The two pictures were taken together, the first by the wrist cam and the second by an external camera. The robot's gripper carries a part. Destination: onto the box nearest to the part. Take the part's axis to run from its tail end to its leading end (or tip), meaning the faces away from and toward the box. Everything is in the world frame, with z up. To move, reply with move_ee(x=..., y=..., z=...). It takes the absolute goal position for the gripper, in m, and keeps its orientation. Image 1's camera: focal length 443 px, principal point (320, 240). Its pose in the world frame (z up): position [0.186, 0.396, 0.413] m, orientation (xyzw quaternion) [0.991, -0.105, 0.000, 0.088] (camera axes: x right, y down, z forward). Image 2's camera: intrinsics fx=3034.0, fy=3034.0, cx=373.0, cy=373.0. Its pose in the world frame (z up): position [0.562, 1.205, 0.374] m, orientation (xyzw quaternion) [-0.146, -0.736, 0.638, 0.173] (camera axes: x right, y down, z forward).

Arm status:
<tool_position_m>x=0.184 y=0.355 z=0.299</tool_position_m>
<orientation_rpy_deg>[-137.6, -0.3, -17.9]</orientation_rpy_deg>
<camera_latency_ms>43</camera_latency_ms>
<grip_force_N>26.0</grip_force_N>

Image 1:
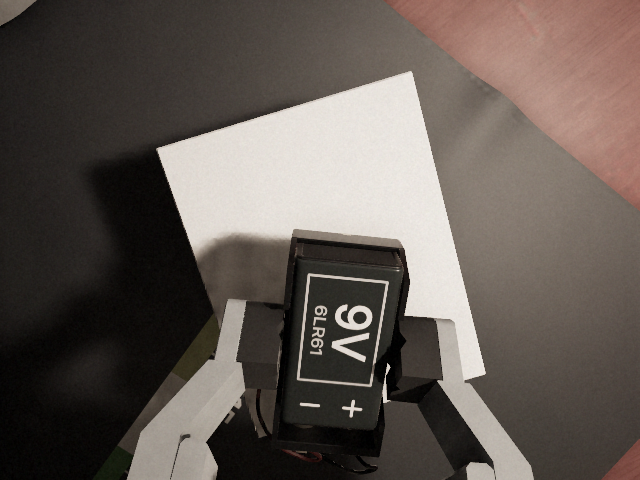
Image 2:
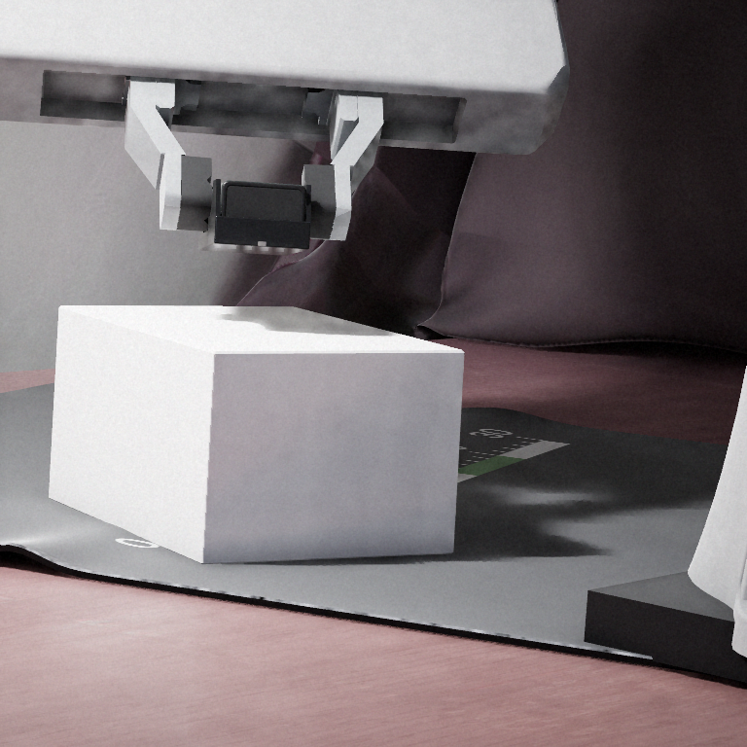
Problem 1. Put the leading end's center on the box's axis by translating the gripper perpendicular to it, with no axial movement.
move_ee(x=0.186, y=0.366, z=0.299)
